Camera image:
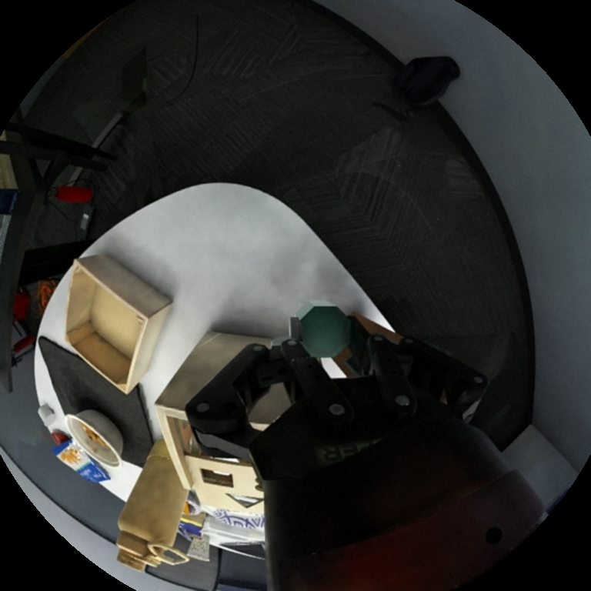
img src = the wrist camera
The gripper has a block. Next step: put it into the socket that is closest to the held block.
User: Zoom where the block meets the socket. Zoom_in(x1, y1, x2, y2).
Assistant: zoom_in(290, 270, 430, 410)
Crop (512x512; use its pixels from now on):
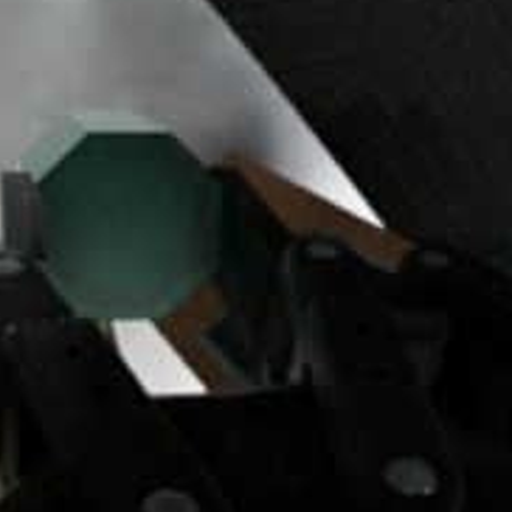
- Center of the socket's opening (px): (300, 313)
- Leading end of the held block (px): (170, 263)

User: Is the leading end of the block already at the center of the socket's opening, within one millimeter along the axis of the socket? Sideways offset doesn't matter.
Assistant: No
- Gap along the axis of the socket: 29.8 mm
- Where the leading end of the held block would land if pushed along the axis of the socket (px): (239, 350)

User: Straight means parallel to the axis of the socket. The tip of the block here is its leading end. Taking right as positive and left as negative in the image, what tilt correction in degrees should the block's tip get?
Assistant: -5.9°

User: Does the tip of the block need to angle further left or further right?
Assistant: Further left

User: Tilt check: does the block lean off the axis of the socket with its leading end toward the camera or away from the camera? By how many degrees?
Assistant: 6.5 degrees toward

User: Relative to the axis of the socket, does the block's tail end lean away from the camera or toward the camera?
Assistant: Away

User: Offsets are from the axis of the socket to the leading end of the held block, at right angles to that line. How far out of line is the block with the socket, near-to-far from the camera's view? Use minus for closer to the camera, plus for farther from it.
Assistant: +3.3 mm
